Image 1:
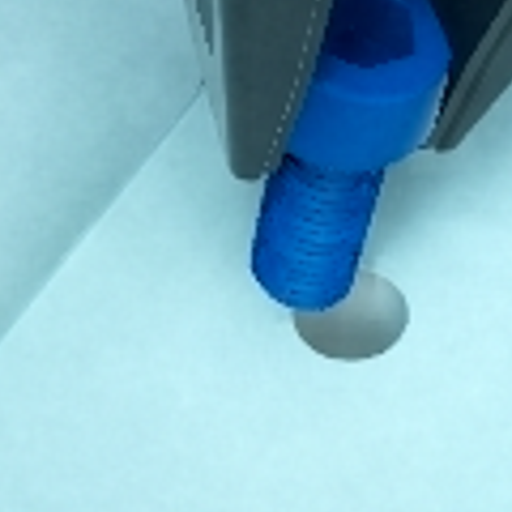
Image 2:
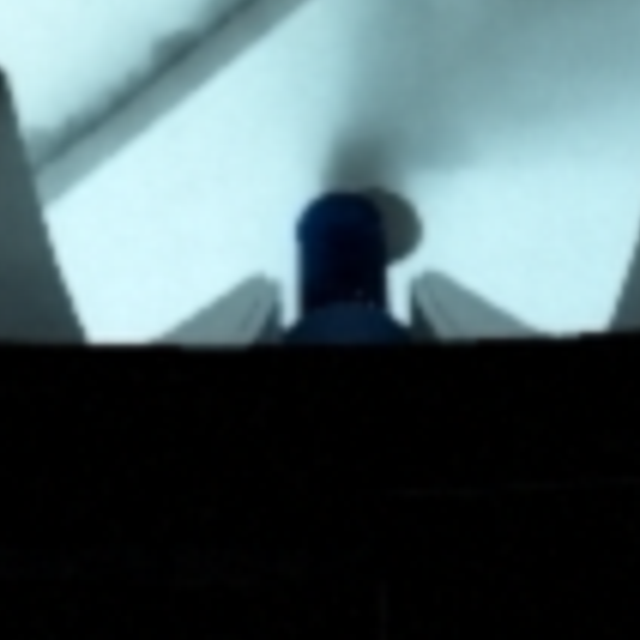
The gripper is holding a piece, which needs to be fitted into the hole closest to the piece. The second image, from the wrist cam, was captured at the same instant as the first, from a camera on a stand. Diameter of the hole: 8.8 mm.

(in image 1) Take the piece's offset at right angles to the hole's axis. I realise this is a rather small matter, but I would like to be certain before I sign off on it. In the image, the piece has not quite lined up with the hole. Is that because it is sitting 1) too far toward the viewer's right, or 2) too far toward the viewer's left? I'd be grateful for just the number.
2
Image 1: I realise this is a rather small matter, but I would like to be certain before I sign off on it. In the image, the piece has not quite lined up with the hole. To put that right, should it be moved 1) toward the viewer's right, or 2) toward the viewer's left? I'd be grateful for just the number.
1
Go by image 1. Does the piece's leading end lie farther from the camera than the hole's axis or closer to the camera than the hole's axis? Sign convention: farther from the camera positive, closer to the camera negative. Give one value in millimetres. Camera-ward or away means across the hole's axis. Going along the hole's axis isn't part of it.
2
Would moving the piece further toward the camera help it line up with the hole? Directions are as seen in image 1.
Yes
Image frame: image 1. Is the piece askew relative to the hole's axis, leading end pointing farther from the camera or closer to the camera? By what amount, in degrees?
farther, 2 degrees
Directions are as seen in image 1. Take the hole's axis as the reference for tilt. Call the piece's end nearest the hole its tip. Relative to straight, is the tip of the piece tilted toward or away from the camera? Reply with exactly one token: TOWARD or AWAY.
AWAY
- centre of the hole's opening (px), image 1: [350, 311]
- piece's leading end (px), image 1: [302, 268]
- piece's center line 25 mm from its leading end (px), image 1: [351, 57]
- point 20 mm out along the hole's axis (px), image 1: [354, 147]
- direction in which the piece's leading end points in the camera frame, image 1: [-0.22, 0.56, 0.80]
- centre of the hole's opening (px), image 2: [376, 228]
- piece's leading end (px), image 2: [340, 223]
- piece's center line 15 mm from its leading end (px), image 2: [343, 319]
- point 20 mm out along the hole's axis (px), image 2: [355, 345]
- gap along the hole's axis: 3 mm
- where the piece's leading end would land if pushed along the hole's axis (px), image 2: [343, 204]
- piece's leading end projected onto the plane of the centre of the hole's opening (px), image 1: [302, 294]
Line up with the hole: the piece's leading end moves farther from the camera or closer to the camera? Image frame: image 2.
farther
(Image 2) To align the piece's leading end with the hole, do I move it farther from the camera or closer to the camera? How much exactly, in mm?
farther, 2 mm
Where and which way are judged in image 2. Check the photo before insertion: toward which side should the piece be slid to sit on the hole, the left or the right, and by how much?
The right, 4 mm
